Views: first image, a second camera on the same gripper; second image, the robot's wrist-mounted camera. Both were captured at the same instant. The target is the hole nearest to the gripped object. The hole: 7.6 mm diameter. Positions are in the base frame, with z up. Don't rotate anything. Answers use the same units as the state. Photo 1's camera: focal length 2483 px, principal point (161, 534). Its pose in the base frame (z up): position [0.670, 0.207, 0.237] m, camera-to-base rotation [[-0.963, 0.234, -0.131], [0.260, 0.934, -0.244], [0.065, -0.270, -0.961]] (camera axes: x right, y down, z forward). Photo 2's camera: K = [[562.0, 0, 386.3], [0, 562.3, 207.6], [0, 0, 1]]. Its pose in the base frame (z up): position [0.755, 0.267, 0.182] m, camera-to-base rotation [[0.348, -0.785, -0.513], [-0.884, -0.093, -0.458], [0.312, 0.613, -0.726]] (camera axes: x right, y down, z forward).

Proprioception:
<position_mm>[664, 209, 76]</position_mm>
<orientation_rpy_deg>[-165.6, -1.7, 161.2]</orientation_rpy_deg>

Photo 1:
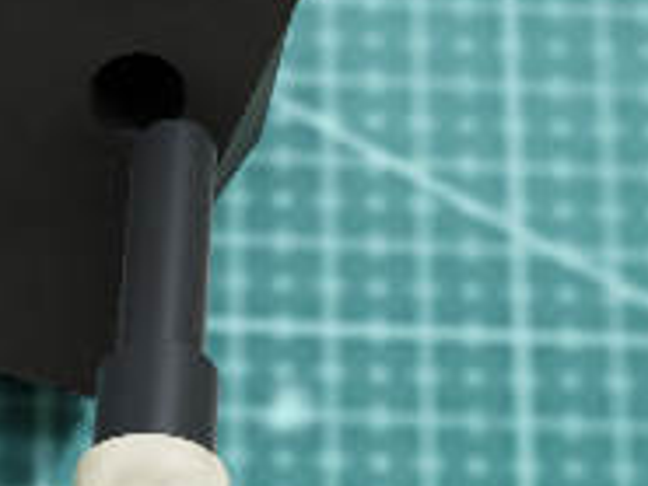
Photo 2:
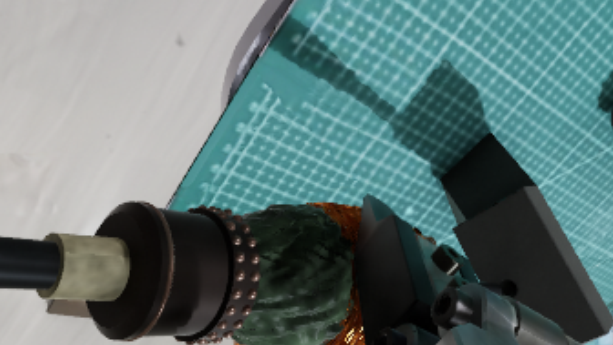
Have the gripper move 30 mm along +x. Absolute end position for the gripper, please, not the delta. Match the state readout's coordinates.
[694, 209, 76]

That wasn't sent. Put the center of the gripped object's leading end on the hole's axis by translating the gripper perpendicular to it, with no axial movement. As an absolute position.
[667, 207, 78]
